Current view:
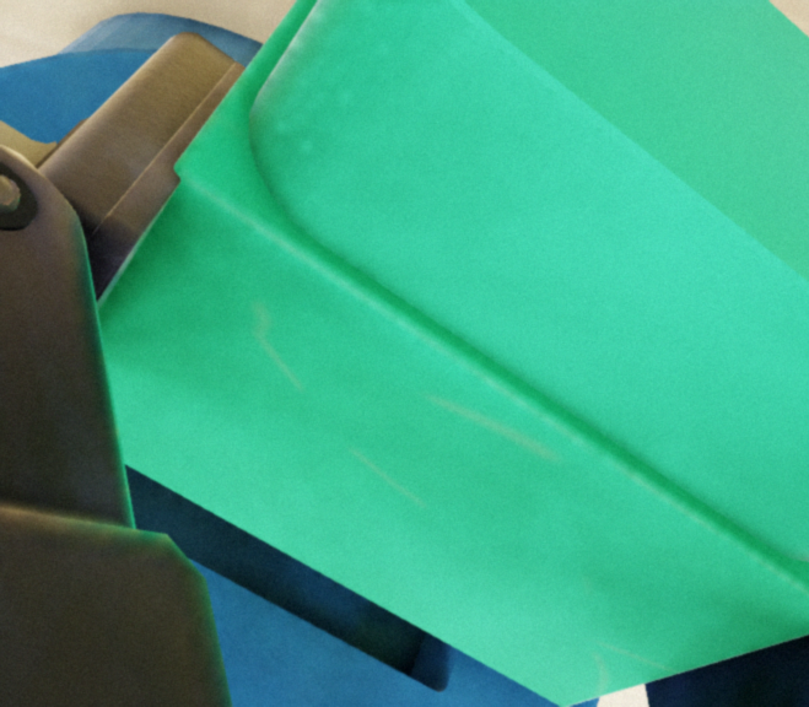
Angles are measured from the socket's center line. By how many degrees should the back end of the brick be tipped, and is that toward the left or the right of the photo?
2°, toward the left.
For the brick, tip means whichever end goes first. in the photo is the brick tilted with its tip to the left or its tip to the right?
left
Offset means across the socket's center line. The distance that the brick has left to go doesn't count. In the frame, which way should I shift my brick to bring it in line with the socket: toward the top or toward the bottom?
top
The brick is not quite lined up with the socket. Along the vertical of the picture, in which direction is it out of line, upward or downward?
Downward
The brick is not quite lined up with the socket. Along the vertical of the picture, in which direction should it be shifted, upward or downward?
Upward
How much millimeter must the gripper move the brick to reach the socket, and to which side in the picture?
5 mm to the left
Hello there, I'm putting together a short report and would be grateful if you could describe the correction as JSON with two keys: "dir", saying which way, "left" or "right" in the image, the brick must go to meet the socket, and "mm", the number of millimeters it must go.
{"dir": "left", "mm": 5}
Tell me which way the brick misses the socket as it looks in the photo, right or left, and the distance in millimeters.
Right, 5 millimeters
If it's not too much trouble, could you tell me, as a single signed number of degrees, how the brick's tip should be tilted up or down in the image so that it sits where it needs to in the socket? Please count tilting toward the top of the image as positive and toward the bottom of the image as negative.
+7°
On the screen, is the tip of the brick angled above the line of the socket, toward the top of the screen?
No
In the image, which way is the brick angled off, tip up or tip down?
Tip down
